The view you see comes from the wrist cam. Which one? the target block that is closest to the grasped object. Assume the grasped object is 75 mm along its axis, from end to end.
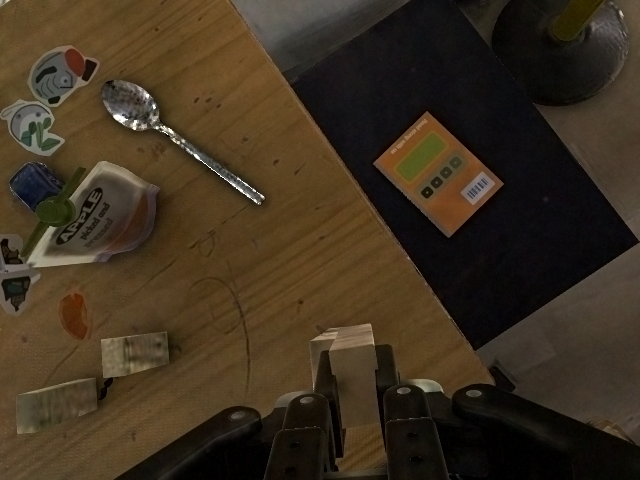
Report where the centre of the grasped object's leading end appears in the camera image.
(359, 352)
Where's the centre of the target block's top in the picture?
(326, 365)
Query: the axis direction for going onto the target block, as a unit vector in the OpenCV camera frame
[0.09, 0.12, 0.99]
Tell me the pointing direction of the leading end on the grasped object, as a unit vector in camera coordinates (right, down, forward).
[0.08, 0.08, 0.99]
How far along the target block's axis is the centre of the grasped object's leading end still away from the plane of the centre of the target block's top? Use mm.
Unclear when looking along the axis: roughly 0 to 20 mm. A look from the side would help.
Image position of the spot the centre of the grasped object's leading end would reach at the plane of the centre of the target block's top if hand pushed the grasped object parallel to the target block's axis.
(359, 350)
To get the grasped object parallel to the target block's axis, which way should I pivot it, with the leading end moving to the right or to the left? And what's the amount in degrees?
1° right
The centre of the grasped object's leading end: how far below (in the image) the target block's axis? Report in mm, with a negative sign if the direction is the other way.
-7.4
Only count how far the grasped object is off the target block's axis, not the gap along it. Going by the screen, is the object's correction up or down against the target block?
The correction is down on the screen.
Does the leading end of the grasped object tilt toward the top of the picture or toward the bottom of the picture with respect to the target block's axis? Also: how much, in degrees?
2° up
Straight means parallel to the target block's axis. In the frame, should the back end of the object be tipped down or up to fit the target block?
up
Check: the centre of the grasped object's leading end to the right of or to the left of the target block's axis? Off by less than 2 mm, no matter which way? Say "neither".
Right
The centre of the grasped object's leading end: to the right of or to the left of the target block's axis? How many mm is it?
16.2 mm right
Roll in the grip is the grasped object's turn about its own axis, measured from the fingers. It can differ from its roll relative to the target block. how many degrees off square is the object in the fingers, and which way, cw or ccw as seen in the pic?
3° ccw
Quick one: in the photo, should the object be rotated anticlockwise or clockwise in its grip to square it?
It should be rotated clockwise in its grip.
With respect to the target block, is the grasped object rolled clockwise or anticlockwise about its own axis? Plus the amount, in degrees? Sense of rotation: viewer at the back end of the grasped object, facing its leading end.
3° anticlockwise
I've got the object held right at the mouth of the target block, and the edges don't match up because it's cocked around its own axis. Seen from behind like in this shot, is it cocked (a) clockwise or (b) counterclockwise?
b
